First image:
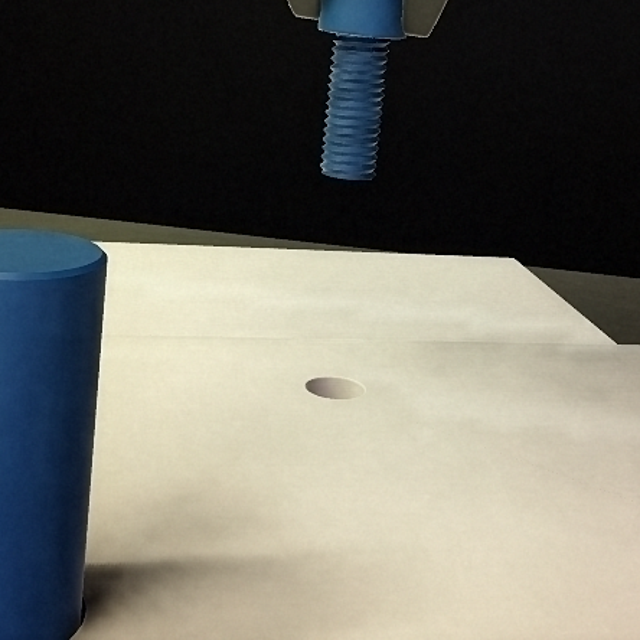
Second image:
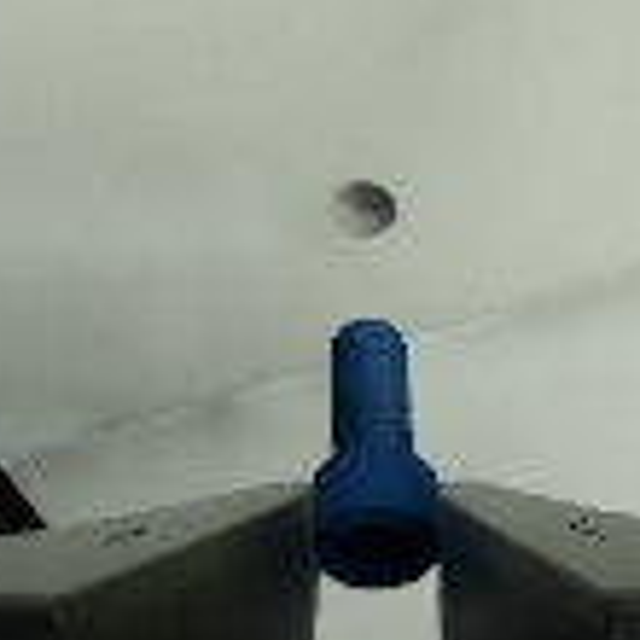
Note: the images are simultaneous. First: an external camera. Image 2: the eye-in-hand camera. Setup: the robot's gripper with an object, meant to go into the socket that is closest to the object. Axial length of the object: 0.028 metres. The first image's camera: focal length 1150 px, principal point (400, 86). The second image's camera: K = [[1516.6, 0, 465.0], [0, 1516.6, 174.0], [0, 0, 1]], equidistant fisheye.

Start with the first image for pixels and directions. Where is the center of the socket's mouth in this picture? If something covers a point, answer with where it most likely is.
(335, 387)
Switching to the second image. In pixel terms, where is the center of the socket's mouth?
(360, 211)
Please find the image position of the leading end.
(368, 346)
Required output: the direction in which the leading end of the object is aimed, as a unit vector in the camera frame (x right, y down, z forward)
[-0.07, -0.59, 0.81]
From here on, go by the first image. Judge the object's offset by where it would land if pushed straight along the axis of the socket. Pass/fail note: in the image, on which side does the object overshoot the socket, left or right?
Left
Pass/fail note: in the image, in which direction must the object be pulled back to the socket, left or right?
Right
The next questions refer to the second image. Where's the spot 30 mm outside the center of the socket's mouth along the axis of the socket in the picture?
(367, 371)
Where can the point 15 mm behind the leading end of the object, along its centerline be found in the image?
(372, 447)
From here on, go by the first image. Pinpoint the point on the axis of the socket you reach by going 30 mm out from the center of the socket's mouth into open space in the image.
(353, 196)
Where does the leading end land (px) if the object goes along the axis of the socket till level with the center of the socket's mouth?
(324, 405)
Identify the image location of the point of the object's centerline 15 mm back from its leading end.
(358, 71)
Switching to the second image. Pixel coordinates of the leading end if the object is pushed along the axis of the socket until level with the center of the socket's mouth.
(360, 160)
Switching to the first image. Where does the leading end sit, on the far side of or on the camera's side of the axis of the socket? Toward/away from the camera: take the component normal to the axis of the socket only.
Camera's side
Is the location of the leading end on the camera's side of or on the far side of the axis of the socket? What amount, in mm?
7.8 mm to the camera's side
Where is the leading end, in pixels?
(347, 174)
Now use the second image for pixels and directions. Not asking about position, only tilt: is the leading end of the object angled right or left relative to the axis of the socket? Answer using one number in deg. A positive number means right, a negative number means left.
0
